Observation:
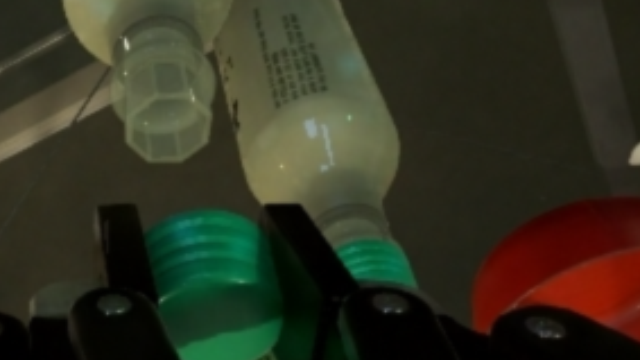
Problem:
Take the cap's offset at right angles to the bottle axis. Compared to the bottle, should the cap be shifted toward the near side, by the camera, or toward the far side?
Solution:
Toward the far side, 6.6 mm.
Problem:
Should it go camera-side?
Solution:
No.
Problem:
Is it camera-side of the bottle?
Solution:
Yes.
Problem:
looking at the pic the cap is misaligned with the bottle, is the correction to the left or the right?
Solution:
to the left
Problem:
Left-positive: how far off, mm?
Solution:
-2.0 mm
